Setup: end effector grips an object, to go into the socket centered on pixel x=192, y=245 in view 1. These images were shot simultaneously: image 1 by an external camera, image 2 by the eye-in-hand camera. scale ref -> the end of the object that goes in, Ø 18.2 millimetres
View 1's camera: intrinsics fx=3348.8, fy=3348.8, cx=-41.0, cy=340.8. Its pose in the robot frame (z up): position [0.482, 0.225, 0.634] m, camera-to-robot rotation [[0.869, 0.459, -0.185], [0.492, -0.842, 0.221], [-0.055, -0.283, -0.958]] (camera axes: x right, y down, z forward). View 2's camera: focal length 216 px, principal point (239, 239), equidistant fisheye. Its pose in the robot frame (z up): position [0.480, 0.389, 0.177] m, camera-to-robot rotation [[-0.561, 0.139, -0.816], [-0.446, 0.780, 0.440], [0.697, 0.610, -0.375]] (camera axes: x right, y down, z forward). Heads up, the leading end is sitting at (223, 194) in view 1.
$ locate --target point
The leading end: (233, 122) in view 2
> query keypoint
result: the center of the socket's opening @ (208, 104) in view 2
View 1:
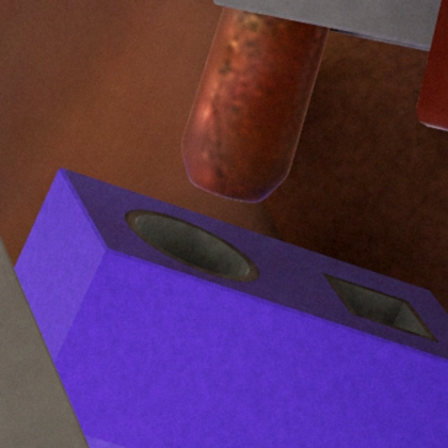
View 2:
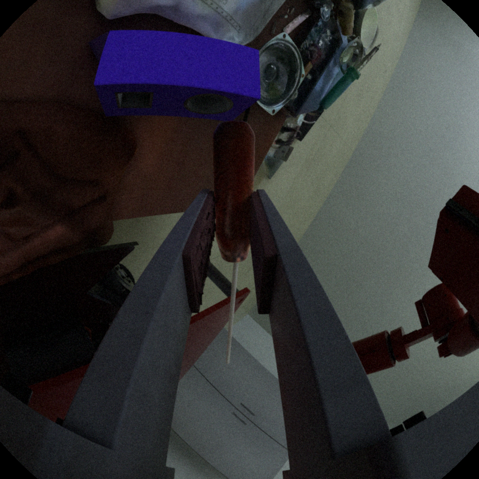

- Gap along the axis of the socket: 15.6 mm
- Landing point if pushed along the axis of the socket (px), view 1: (185, 276)

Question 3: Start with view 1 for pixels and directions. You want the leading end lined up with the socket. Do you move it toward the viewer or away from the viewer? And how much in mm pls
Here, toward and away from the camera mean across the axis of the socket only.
19.0 mm away

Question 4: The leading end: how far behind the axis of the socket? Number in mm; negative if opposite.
-19.0

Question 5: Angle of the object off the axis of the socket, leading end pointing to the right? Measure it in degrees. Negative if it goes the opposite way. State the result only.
7.9
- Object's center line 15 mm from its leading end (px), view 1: (250, 106)
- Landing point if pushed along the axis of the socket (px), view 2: (234, 91)
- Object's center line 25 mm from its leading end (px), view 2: (233, 178)

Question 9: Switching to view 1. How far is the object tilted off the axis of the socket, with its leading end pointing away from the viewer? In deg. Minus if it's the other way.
-8.5

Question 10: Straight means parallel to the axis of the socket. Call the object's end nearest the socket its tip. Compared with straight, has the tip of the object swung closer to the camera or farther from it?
closer
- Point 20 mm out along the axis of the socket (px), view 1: (240, 141)
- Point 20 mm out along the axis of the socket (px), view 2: (207, 140)
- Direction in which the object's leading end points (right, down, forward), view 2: [0.02, -0.93, -0.36]
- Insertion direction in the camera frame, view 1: [-0.39, 0.86, 0.33]

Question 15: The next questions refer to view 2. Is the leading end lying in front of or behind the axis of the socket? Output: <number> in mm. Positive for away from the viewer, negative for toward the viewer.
-14.8

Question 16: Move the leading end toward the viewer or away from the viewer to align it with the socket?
Away
